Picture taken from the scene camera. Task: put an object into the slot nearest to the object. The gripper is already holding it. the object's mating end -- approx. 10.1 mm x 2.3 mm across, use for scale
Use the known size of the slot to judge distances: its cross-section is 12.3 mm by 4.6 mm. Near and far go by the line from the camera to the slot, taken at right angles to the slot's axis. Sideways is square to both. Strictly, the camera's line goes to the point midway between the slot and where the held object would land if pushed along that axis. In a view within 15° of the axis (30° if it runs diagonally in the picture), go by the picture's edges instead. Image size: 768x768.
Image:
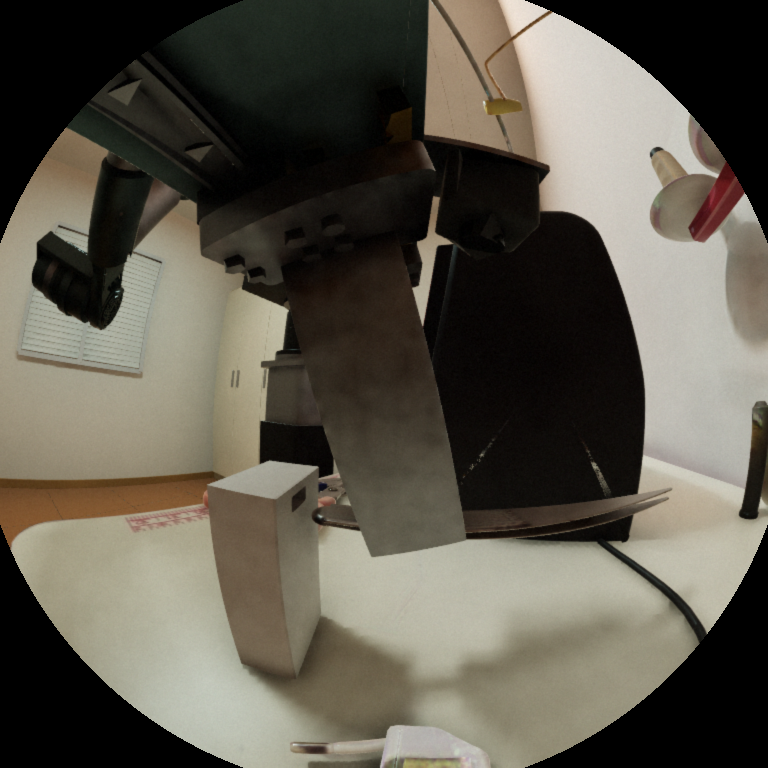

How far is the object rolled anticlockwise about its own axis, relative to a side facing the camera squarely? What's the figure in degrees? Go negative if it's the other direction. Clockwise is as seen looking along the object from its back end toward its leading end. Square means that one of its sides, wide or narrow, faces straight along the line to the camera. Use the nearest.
35
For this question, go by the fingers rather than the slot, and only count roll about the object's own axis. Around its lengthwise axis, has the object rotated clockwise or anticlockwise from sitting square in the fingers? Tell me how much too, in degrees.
Anticlockwise, 1°
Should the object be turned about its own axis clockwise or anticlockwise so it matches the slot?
Clockwise
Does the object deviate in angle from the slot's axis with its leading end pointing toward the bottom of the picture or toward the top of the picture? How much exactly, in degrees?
Up, 1°
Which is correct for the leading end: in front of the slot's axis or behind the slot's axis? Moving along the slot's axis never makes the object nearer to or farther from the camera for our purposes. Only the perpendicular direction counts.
Behind
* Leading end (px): (312, 512)
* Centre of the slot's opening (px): (299, 498)
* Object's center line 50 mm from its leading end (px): (483, 523)
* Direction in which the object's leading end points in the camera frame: [-1.00, -0.07, 0.04]
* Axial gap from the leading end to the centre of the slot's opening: 3 mm
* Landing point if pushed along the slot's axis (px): (303, 511)
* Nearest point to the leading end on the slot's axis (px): (307, 500)
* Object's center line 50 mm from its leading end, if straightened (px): (484, 519)
